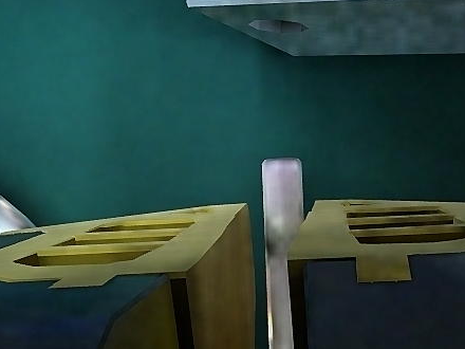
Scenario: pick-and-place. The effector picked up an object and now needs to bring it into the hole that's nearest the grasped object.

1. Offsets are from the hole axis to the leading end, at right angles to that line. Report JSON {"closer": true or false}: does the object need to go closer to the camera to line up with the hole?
{"closer": false}
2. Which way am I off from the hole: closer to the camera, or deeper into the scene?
Closer to the camera.
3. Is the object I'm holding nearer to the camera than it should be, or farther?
It's nearer than it should be.
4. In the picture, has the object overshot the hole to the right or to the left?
It has overshot to the right.
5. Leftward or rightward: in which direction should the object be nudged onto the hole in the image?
Leftward
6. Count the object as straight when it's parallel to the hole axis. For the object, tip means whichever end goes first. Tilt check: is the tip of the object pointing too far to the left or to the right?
left
